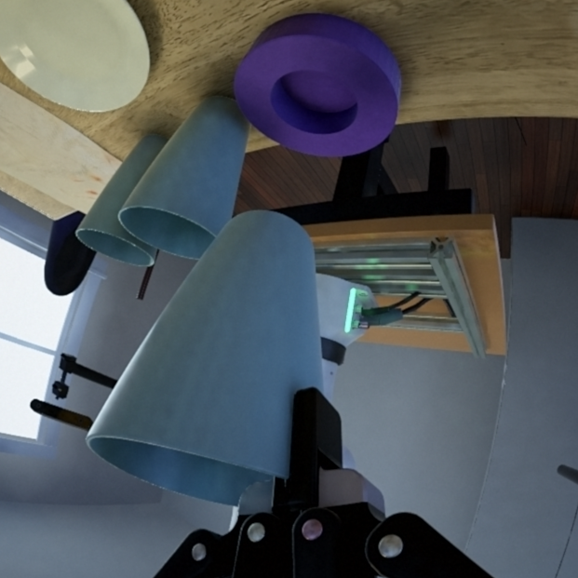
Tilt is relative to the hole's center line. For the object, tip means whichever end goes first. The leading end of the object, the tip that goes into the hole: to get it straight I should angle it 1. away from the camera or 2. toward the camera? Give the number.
2

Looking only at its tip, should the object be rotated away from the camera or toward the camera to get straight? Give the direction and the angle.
Toward the camera, 27°

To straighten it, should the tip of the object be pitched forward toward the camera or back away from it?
The tip should be pitched forward toward the camera.

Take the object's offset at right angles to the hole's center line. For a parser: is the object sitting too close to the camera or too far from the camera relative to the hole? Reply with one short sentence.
It is too far from the camera.

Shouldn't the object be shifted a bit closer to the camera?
Yes

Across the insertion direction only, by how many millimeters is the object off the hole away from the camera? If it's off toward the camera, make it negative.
+6.2 mm
